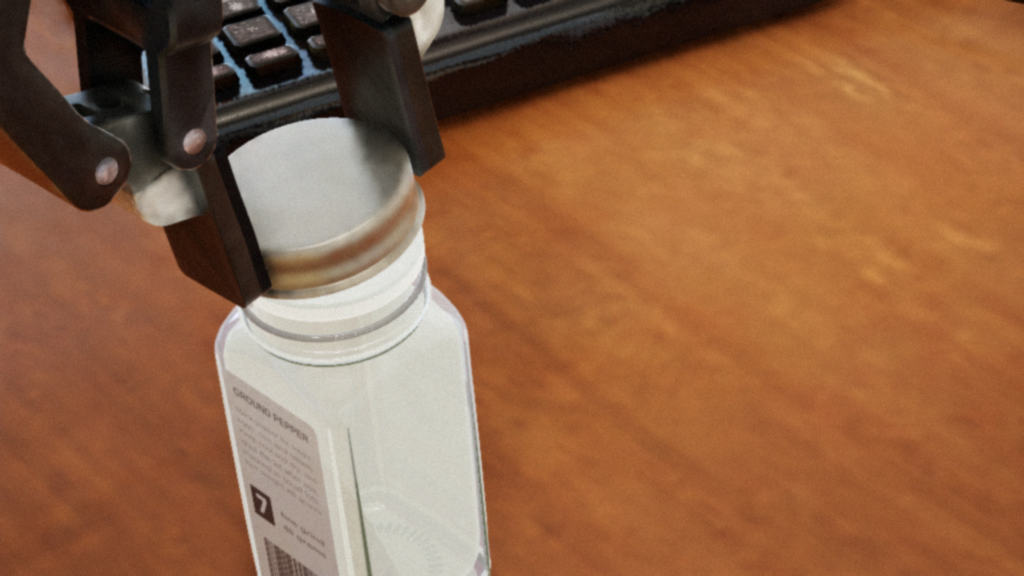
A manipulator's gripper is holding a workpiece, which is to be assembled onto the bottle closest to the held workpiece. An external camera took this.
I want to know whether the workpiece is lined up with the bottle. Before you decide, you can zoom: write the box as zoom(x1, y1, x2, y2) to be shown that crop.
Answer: zoom(90, 50, 490, 450)
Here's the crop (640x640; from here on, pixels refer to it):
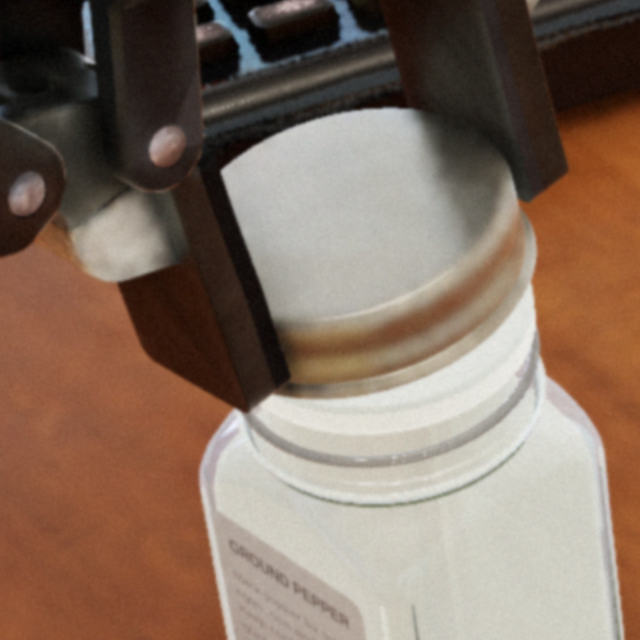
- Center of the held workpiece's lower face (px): [364, 283]
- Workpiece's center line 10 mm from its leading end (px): [346, 222]
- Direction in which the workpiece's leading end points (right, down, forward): [0.18, 0.74, 0.65]
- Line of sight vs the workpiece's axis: 52°
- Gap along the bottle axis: 5 mm
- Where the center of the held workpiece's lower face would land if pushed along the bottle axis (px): [369, 313]

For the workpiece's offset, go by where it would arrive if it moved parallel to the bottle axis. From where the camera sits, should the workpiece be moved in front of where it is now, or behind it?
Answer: behind

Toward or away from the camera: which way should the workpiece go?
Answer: Away from the camera

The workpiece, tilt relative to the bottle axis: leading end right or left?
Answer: Right

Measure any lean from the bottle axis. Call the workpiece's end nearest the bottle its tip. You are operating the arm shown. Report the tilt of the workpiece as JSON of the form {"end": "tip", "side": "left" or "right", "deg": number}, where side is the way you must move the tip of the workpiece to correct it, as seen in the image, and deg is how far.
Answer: {"end": "tip", "side": "left", "deg": 7}

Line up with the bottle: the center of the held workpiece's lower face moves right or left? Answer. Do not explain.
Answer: Right

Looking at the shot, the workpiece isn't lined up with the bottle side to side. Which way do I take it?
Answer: Right
